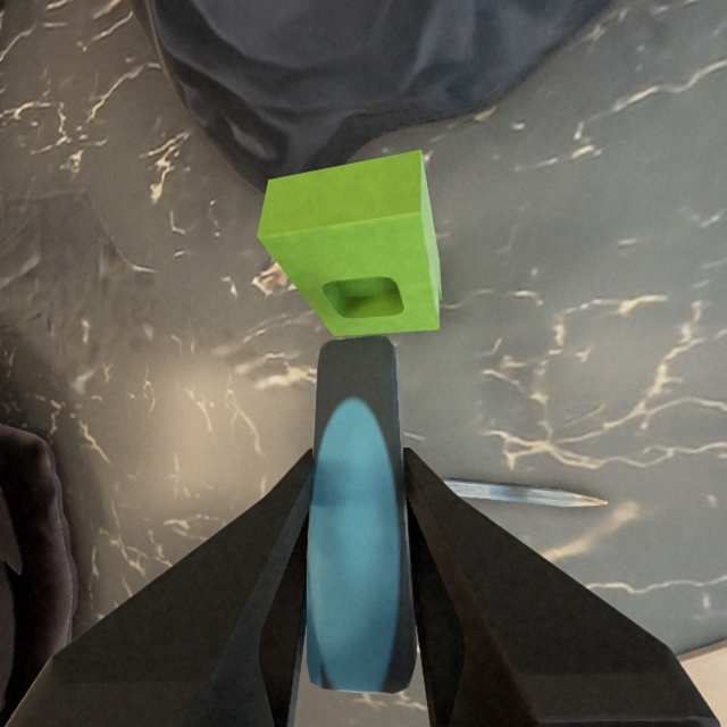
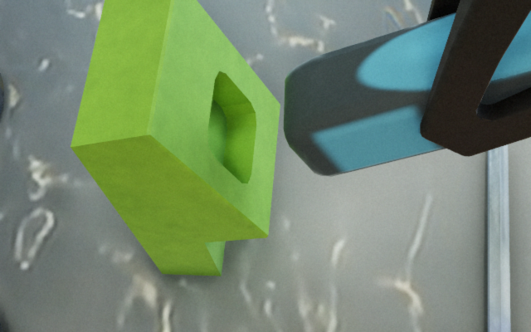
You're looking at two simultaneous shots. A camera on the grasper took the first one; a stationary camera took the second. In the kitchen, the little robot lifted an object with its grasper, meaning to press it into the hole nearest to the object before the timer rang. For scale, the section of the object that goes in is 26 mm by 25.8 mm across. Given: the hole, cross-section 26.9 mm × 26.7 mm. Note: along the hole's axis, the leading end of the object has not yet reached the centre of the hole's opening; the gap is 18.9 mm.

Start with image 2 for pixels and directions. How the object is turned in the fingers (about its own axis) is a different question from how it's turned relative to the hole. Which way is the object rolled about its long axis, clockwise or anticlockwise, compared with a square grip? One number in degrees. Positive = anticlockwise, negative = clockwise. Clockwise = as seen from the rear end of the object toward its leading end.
12
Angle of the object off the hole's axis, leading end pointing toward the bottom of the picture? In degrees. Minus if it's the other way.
7
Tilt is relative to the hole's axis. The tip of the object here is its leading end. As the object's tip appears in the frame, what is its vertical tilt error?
Tip tilted down
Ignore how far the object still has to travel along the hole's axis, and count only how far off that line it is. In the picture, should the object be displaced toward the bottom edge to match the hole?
No
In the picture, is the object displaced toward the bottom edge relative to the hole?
Yes
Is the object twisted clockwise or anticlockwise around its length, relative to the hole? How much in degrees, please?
Clockwise, 4°
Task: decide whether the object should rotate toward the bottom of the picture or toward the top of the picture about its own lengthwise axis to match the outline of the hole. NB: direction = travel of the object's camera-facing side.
Down
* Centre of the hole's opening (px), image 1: (364, 299)
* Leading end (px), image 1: (360, 349)
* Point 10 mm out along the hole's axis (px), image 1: (363, 324)
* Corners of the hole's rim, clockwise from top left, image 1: (317, 282), (394, 274), (406, 314), (341, 319)
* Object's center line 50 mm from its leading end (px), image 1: (361, 499)
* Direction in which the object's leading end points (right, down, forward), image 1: [-0.01, -0.89, 0.45]
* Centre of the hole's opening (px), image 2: (233, 128)
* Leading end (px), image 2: (297, 125)
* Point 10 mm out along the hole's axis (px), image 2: (265, 123)
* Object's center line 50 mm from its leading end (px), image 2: (479, 75)
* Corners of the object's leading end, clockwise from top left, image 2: (280, 70), (314, 113), (314, 180), (277, 141)
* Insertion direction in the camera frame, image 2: [-0.90, 0.11, 0.41]
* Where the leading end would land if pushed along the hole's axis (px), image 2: (236, 134)
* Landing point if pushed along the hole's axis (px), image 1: (363, 303)
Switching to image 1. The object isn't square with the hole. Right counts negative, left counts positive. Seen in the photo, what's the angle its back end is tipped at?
-4°
